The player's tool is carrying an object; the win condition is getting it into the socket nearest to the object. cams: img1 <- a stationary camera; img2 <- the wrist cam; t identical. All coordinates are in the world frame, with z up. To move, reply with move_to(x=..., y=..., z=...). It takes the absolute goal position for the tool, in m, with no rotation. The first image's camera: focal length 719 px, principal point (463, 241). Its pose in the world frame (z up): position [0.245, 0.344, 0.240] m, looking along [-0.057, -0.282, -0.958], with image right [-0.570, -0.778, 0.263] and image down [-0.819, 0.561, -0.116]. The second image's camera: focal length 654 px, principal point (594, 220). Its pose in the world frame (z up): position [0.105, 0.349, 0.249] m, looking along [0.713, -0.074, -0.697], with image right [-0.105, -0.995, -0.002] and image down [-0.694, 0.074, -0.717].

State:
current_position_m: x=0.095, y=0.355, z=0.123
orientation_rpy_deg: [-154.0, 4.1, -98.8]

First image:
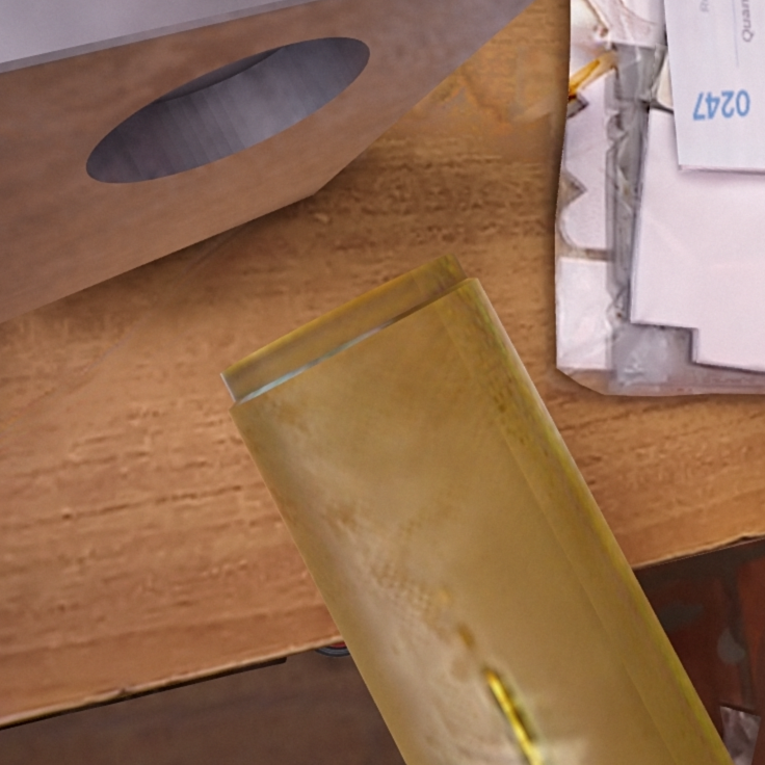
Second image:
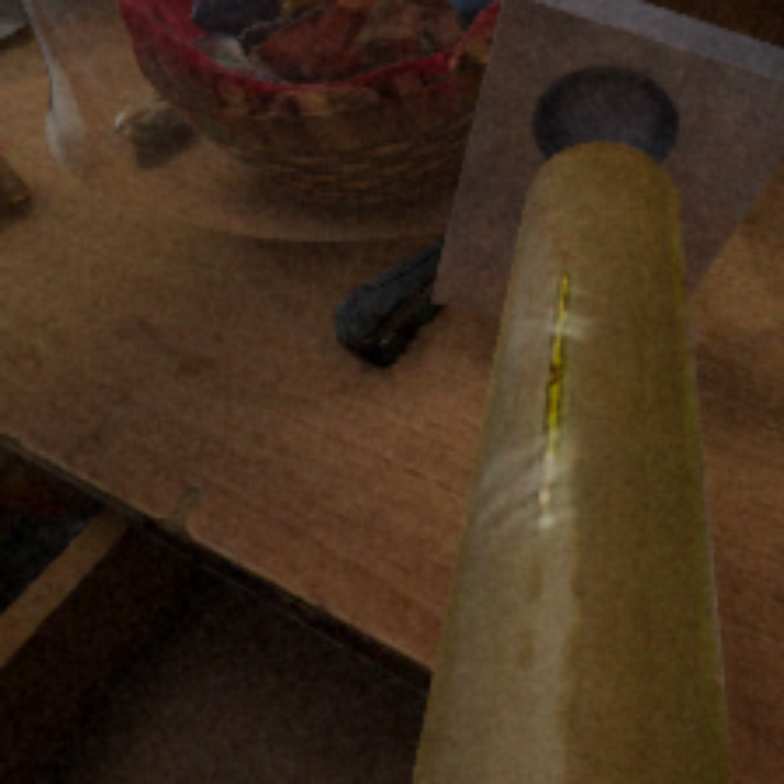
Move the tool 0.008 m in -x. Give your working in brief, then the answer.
Now at x=0.095, y=0.355, z=0.123
Move by x=-0.008, y=0.000, z=0.000
x: 0.095 - 0.008 = 0.087
y: 0.355 + 0.000 = 0.355
z: 0.123 + 0.000 = 0.123
=> move_to(x=0.087, y=0.355, z=0.123)
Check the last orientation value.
[-154.0, 4.1, -98.8]
